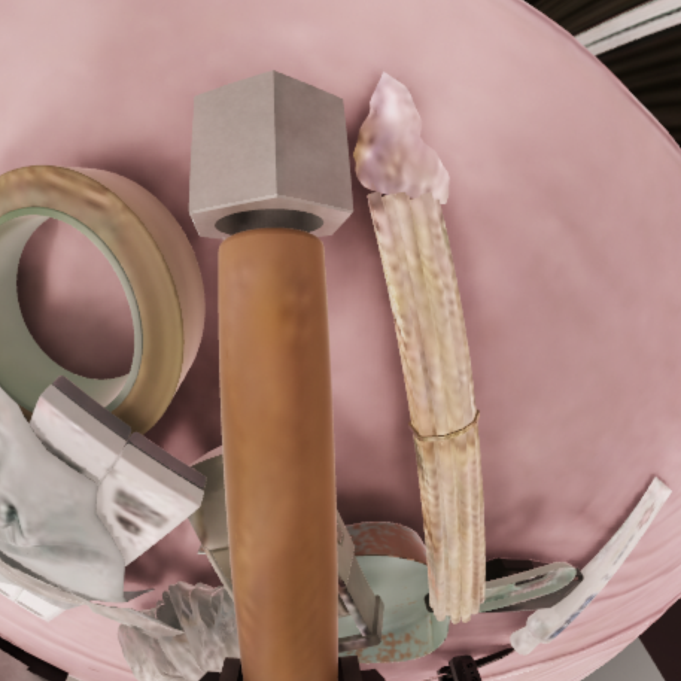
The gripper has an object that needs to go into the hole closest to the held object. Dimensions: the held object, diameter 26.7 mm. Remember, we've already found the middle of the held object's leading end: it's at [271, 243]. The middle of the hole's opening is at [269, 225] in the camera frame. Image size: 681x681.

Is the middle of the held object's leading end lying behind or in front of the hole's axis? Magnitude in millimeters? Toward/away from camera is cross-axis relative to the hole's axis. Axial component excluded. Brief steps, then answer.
Leading end at [271, 243], hole at [269, 225]
Gap along the axis ≈ 4.4 mm
Pushed straight in, it lands at [270, 227]
Its miss has a component of 2.0 px away from the viewer
Scale that way ≈ 1.02 px/mm
Offset = 2.0 / 1.02 = 2.0 mm
Final answer: Behind, 2.0 mm

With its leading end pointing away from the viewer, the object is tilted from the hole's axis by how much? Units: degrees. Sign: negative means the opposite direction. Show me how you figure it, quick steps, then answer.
If it were straight, the object would be seen about 77° from end-on
It's seen about 71° from end-on
Its tail end leans 77 - 71 = 6° toward the viewer, so its leading end points away from the viewer
Final answer: 6
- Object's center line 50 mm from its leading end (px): [278, 445]
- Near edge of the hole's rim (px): [268, 209]
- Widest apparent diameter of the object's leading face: 104 px
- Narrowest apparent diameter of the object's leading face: 33 px
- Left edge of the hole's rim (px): [215, 227]
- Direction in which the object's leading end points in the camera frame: [-0.04, -0.97, 0.22]
